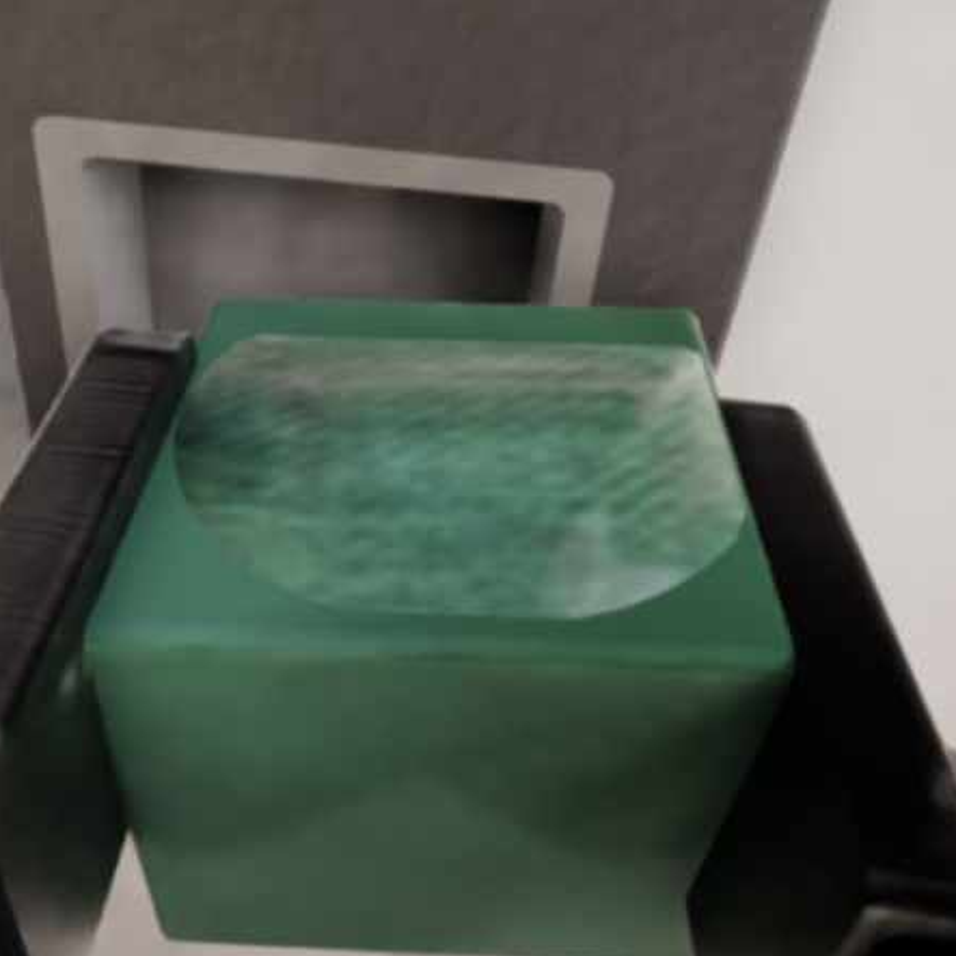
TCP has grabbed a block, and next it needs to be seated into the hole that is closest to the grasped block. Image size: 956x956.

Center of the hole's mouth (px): (319, 360)
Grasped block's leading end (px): (449, 459)
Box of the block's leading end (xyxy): [212, 291, 697, 596]
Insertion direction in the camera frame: [0.04, -0.61, 0.79]
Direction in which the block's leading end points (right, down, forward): [0.05, -0.62, 0.78]
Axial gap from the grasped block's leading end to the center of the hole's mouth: 0.016 m
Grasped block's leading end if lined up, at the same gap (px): (296, 454)
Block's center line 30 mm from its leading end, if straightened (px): (439, 744)
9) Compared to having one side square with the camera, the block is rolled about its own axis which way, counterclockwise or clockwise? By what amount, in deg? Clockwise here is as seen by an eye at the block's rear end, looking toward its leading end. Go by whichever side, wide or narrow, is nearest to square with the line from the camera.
Counterclockwise, 2°
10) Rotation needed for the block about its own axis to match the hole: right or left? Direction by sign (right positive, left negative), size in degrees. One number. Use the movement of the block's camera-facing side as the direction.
5
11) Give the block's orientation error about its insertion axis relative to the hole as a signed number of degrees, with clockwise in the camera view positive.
-5°
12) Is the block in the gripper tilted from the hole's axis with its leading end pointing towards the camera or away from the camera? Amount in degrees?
Towards, 1°
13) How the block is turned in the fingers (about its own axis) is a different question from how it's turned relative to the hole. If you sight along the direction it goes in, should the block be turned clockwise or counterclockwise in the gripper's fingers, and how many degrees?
Clockwise, 5 degrees
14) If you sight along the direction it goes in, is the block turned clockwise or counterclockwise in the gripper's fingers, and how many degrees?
Counterclockwise, 5 degrees
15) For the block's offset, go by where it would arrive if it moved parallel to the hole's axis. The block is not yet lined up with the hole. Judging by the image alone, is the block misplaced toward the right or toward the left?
Toward the right
